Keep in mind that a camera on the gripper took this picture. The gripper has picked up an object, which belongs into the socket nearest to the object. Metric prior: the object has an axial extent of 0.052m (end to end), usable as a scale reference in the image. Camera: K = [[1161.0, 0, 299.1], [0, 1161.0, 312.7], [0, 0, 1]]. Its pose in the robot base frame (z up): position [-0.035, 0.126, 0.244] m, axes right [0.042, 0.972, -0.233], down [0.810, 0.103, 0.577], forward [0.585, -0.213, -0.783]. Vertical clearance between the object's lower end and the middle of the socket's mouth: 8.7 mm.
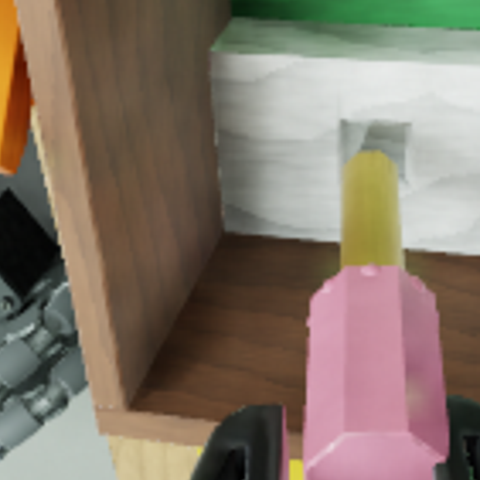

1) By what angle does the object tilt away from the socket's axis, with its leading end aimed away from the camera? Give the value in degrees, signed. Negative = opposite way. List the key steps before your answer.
Leading end at (369, 163)
30 mm back along its center line: (373, 319)
If it were straight, that would be at (308, 320)
The difference has a component of 20.0 px closer to the camera
At about 8.68 px/mm, that's 20.0 / 8.68 = 2.3 mm
Its tail end leans asin(2.3 / 30) = 4° that way, so its leading end points farther from the camera
Answer: 4
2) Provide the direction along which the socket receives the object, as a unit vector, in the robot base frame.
[0.00, 0.00, -1.00]
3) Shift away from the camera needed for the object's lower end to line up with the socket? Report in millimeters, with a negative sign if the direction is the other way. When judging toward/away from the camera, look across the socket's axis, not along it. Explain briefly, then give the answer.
Leading end at (369, 163), socket at (376, 155)
Gap along the axis ≈ 8.7 mm
Pushed straight in, it lands at (383, 128)
Its miss has a component of 27.7 px closer to the camera
Scale that way ≈ 7.48 px/mm
Offset = 27.7 / 7.48 = 3.7 mm
Answer: 3.7
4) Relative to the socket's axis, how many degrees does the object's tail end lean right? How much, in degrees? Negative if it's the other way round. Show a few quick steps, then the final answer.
Leading end at (369, 163)
30 mm back along its center line: (373, 319)
If it were straight, that would be at (308, 320)
The difference has a component of 60.2 px right
At about 11.03 px/mm, that's 60.2 / 11.03 = 5.5 mm
Its tail end leans asin(5.5 / 30) = 11° that way, so its leading end points left
Answer: 11
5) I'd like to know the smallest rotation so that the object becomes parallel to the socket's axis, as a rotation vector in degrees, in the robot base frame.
[11, 1, 0]
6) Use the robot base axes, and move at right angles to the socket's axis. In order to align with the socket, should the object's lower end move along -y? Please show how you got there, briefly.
Move right ≈ 0.3 mm, along [0.33, 0.95, 0.00]
Move farther from the camera ≈ 3.7 mm, along [0.95, -0.33, 0.00]
y: 0.3 × 0.95 + 3.7 × -0.33 = -0.9 mm
Answer: Yes
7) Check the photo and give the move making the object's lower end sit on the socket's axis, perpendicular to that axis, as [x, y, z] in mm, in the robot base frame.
[3.6, -0.9, 0.0]
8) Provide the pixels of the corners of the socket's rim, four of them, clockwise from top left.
(341, 121), (411, 126), (410, 188), (342, 182)
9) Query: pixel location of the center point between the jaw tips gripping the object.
(372, 408)
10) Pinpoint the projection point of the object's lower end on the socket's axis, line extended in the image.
(362, 191)
